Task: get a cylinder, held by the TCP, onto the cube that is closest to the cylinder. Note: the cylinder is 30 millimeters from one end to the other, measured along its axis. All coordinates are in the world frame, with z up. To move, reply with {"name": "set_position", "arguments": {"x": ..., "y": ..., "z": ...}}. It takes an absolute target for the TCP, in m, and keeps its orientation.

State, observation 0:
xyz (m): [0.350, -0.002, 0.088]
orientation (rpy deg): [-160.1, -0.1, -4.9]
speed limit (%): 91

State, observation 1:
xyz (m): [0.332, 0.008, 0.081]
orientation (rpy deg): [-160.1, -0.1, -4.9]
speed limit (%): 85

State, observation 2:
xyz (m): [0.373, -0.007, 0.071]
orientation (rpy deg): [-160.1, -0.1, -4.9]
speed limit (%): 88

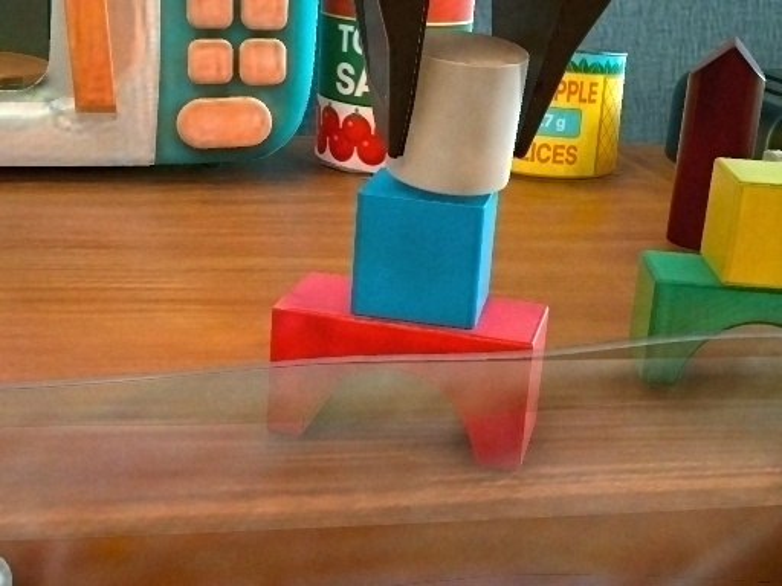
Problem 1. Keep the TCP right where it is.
{"name": "set_position", "arguments": {"x": 0.373, "y": -0.007, "z": 0.071}}
